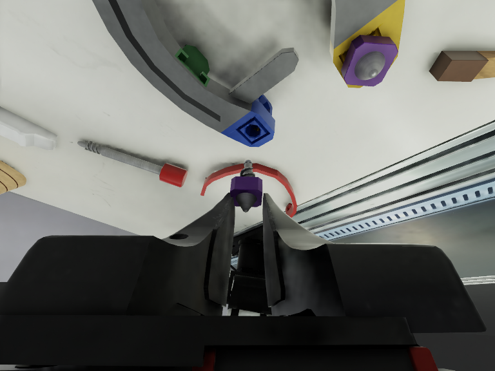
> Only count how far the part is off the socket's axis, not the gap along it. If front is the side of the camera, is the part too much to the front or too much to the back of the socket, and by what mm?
Too much to the back, 9.3 mm.

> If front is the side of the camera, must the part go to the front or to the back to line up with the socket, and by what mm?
To the front, 9.3 mm.

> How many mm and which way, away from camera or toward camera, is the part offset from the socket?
9.3 mm away from the camera.

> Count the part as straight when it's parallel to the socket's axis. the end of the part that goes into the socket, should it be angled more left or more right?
right
